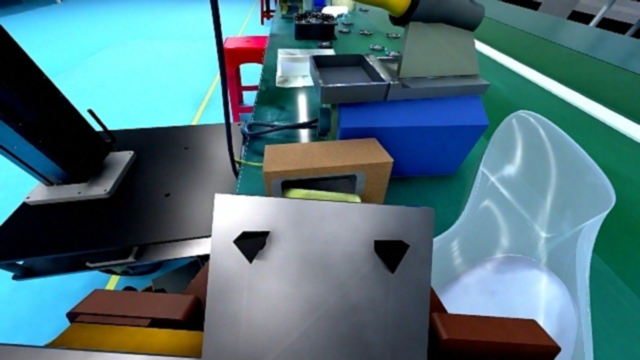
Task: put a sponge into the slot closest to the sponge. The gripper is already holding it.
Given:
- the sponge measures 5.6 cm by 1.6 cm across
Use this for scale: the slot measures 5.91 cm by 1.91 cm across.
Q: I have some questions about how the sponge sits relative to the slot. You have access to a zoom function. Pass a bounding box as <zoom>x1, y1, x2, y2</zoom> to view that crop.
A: <zoom>260, 130, 390, 260</zoom>
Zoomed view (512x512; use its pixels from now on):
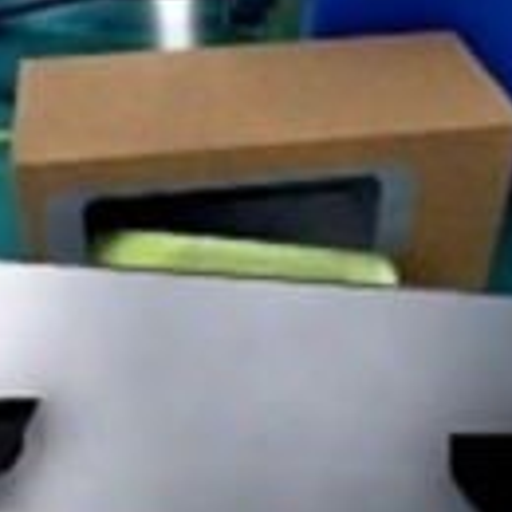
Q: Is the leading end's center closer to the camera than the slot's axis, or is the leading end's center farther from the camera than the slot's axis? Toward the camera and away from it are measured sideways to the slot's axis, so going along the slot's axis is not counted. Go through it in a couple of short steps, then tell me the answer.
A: Leading end at (242, 268), slot at (235, 225)
Gap along the axis ≈ 10.2 mm
Pushed straight in, it lands at (234, 235)
Its miss has a component of 8.7 px farther from the camera
Scale that way ≈ 3.86 px/mm
Offset = 8.7 / 3.86 = 2.3 mm
So: farther
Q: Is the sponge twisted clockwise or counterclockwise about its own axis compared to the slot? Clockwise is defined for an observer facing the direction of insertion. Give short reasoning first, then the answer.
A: Across its leading end, its midline runs from (102, 255) to (383, 281)
Matched to the slot, that would run from (103, 261) to (385, 275)
So it's rolled about 3° clockwise
So: clockwise
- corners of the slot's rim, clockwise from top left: (80, 200), (383, 173), (374, 248), (90, 276)
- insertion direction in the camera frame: [-0.15, -0.59, 0.79]
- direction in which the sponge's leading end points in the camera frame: [0.07, -0.58, 0.81]
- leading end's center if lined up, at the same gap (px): (243, 258)
